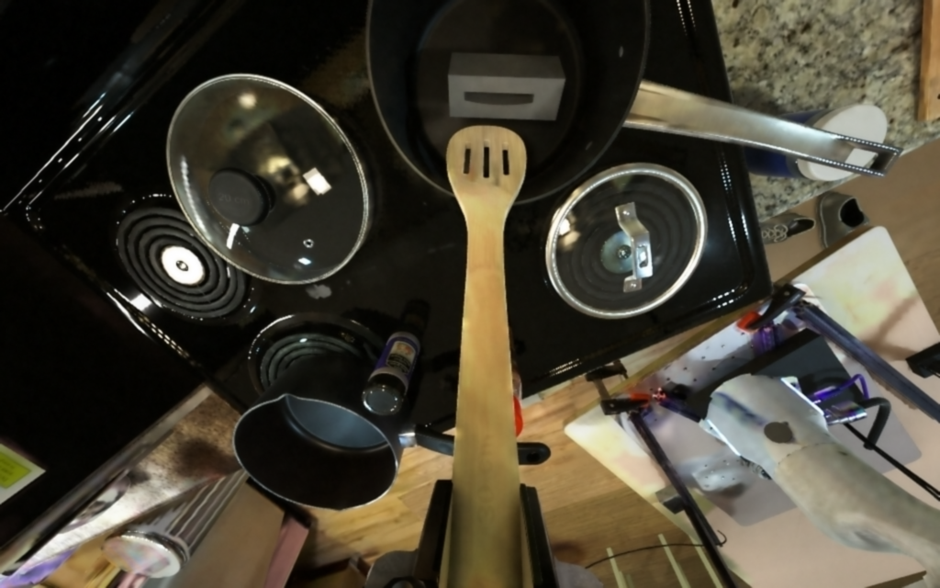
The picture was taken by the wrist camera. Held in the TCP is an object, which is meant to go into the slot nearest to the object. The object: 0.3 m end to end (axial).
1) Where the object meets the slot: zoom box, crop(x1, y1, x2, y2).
crop(320, 20, 570, 270)
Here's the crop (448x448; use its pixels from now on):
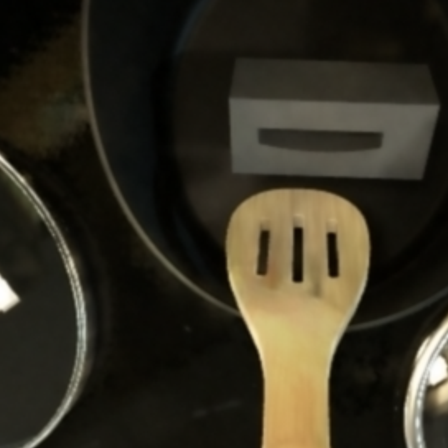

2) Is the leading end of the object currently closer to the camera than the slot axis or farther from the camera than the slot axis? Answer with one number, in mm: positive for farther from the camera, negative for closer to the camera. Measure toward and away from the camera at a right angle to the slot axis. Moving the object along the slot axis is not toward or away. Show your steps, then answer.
Leading end at (299, 194), slot at (319, 141)
Gap along the axis ≈ 12.8 mm
Pushed straight in, it lands at (299, 179)
Its miss has a component of 37.0 px farther from the camera
Scale that way ≈ 2.34 px/mm
Offset = 37.0 / 2.34 = 15.8 mm
So: 15.8
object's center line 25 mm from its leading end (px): (298, 224)
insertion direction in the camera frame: [0.04, -0.83, 0.56]
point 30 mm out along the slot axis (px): (321, 175)
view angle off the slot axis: 24°
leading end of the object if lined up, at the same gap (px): (320, 155)
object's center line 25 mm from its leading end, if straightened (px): (298, 224)
